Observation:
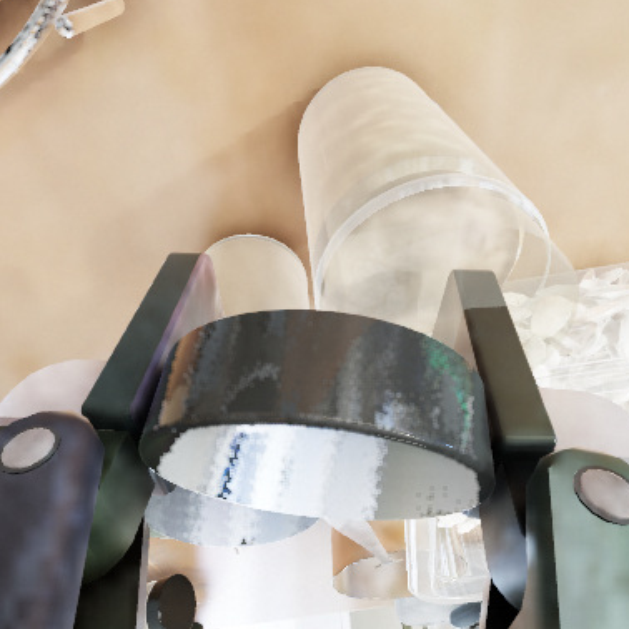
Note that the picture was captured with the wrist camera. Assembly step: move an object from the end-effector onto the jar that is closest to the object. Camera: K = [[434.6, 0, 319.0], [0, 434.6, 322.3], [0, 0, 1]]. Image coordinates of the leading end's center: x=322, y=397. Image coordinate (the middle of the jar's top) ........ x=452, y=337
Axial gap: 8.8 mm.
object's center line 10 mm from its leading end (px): x=315, y=467
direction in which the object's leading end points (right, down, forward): [0.10, -0.83, 0.56]
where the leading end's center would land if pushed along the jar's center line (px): x=318, y=354
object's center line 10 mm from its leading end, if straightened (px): x=327, y=459

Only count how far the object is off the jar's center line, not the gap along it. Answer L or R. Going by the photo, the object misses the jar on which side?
L

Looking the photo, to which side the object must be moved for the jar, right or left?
Right

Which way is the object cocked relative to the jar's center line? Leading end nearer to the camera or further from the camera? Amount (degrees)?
11° nearer

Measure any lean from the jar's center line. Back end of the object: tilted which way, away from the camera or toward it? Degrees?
Away from the camera, 11°

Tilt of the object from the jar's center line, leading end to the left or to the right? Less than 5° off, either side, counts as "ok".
right
